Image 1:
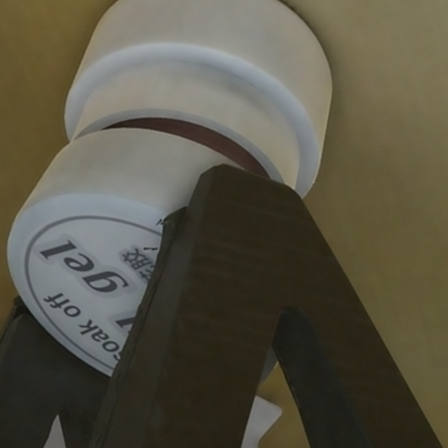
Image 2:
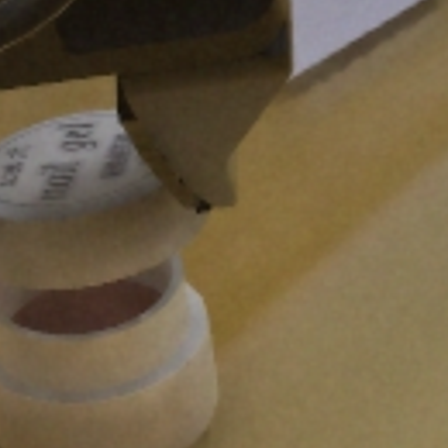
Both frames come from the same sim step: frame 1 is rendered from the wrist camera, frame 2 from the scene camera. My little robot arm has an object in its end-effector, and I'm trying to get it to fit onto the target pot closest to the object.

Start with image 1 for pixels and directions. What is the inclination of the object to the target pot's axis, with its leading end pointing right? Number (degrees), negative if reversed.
9
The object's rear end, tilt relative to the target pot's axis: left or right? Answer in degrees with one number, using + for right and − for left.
-9
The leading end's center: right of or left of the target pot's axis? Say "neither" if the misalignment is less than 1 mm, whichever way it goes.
right
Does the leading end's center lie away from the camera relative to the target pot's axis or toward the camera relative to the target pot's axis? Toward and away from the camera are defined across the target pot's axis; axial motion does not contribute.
toward
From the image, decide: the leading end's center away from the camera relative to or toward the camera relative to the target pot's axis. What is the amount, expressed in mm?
toward, 2 mm
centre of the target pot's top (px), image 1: (174,194)
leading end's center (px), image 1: (172,235)
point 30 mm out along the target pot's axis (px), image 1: (115,397)
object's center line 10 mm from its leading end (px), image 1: (140,297)
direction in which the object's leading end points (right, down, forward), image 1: [0.40, -0.60, 0.69]
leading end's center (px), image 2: (91,231)
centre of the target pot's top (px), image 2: (82,279)
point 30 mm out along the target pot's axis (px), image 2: (53,104)
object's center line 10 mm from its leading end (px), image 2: (77,168)
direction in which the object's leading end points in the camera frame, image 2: [0.21, 0.86, 0.46]
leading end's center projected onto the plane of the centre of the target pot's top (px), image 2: (99,278)
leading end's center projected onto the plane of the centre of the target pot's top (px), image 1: (186,185)
